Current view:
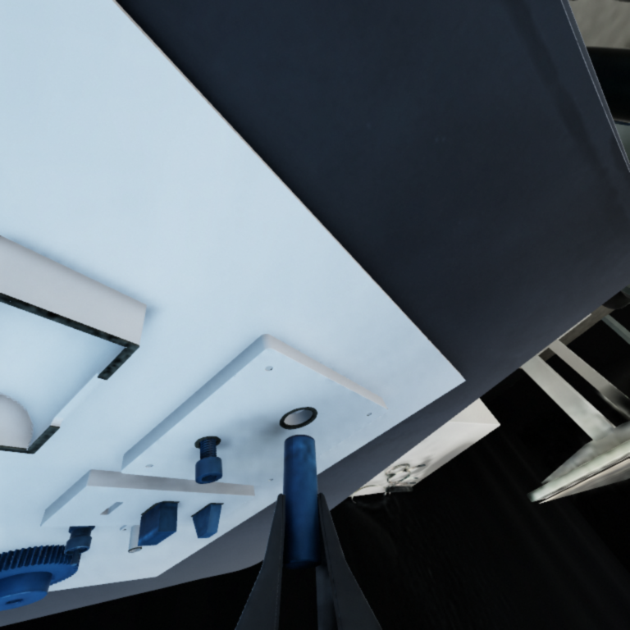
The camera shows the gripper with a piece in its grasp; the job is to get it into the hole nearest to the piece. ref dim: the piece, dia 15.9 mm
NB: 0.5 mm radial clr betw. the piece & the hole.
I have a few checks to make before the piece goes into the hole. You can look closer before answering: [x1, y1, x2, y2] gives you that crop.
[210, 350, 450, 590]
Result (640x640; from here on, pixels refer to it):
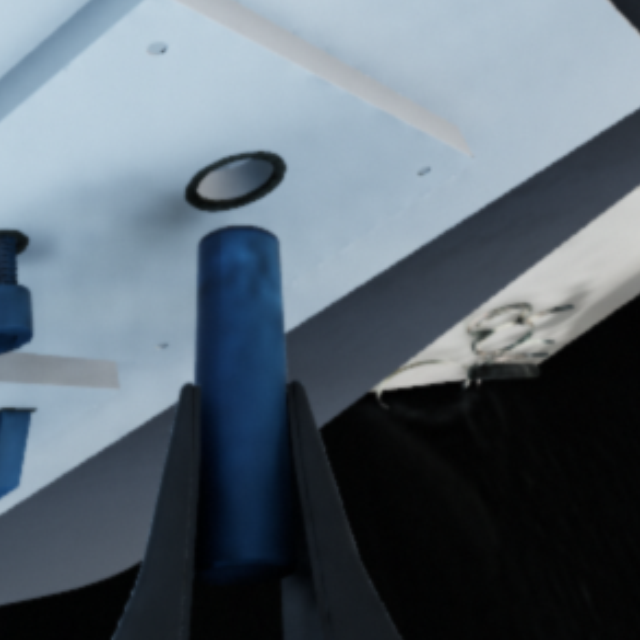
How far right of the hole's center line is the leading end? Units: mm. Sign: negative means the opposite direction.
-2.7
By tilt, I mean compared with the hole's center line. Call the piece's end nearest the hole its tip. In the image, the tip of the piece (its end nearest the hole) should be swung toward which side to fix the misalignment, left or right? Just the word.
left
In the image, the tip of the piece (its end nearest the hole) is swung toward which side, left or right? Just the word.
right
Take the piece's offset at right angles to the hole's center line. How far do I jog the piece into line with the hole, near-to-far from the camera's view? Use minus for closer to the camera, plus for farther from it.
+4.7 mm
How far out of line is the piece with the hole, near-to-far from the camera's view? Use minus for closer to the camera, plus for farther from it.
-4.7 mm
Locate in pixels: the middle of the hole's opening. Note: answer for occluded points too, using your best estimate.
(236, 182)
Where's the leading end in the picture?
(238, 243)
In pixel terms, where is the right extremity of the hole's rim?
(275, 169)
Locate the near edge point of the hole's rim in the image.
(231, 162)
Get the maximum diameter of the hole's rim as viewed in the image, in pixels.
81 px
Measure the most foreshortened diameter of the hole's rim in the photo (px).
39 px
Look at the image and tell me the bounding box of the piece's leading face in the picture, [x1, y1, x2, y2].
[197, 223, 279, 262]
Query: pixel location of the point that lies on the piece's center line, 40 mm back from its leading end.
(242, 495)
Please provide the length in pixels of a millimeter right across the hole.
4.8
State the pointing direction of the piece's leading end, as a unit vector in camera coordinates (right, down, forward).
[-0.05, -0.66, 0.75]
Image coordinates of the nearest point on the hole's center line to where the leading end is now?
(254, 249)
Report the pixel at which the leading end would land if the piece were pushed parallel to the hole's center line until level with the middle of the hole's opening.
(221, 175)
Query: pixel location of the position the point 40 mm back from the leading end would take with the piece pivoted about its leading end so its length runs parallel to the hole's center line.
(301, 484)
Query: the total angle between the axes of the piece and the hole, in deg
13°
